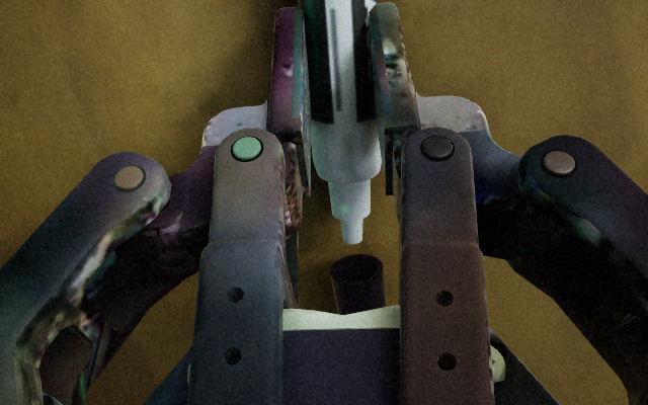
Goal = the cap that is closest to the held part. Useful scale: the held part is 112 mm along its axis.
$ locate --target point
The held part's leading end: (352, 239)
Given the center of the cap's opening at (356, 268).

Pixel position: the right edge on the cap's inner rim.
(378, 265)
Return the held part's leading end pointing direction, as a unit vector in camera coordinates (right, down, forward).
[0.07, 0.88, 0.48]
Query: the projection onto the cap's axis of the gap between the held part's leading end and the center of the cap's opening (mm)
9.4 mm
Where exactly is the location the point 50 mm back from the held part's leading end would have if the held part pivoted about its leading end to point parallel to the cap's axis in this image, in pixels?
(326, 51)
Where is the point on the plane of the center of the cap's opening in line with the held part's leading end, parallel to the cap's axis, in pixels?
(357, 268)
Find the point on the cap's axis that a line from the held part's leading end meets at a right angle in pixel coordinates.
(352, 239)
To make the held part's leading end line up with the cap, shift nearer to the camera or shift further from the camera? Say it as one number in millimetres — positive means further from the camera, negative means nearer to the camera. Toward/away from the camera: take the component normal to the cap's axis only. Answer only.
+0.1
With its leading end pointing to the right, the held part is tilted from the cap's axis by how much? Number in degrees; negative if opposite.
-4
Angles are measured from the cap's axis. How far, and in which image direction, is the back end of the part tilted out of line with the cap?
4° to the right
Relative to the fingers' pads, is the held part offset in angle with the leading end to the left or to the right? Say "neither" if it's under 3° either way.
neither
